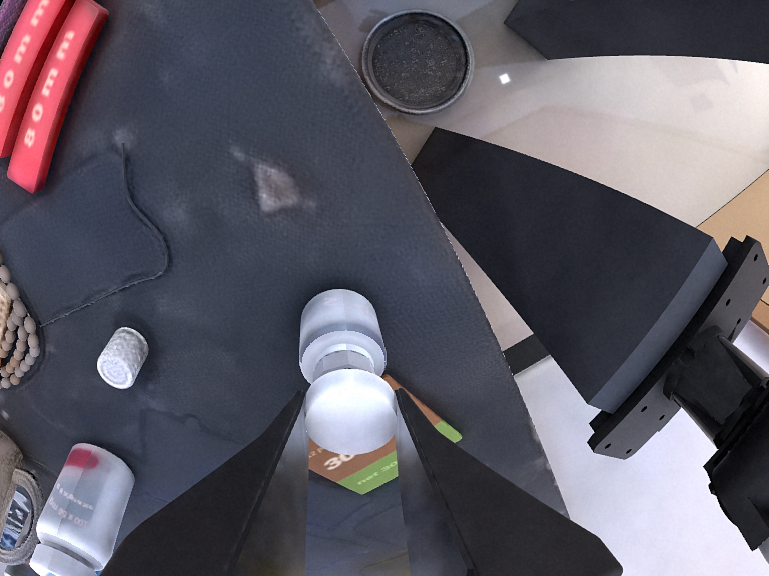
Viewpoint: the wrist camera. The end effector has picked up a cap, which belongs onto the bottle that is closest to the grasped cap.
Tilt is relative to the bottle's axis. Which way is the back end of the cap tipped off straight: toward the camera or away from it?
The back end is tipped toward the camera.

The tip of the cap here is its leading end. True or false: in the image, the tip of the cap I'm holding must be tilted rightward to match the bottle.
False

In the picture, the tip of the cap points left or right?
right

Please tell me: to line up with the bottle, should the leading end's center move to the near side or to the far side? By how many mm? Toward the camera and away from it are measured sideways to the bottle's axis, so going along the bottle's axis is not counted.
far side, 5.1 mm
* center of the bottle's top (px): [346, 389]
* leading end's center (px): [350, 400]
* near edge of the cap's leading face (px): [347, 365]
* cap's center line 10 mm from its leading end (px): [350, 423]
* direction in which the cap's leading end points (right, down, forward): [-0.08, -0.44, 0.90]
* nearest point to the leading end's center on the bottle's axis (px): [348, 412]
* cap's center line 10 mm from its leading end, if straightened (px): [353, 424]
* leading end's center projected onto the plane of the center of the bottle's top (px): [348, 377]
